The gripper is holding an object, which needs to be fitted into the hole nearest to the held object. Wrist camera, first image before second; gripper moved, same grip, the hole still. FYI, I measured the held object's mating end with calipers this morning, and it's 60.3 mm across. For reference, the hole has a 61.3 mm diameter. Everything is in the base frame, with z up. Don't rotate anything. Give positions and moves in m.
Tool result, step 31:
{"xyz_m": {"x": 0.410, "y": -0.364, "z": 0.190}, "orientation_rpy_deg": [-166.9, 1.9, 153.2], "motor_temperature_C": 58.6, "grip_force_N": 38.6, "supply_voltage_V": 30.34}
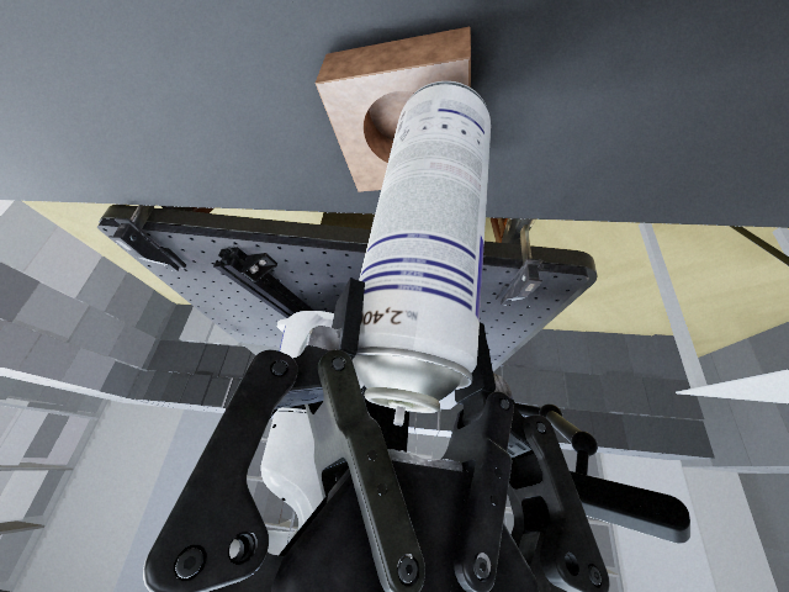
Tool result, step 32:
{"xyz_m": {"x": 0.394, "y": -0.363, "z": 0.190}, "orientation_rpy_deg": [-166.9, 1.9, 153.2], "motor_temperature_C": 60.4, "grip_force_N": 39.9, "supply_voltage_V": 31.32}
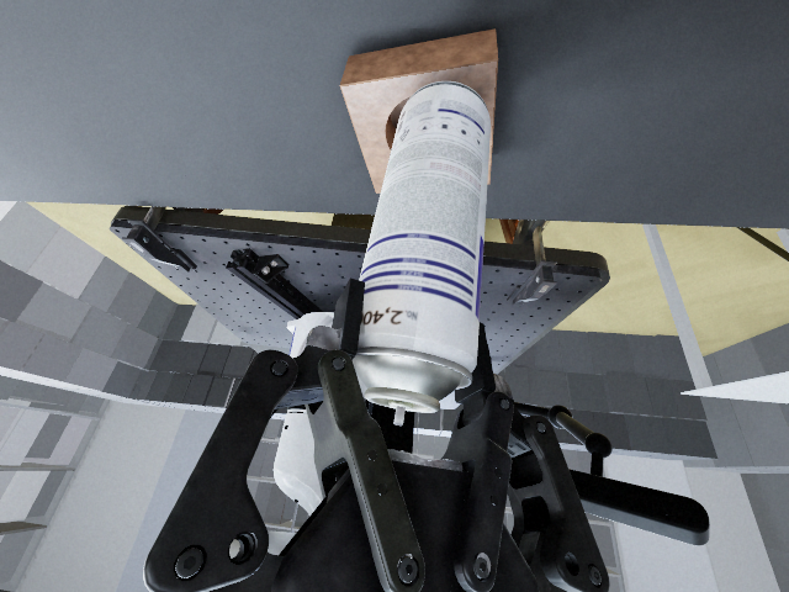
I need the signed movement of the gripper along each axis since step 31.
{"x": -0.016, "y": 0.001, "z": 0.000}
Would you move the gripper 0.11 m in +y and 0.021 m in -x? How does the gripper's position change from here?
{"x": -0.021, "y": 0.110, "z": 0.000}
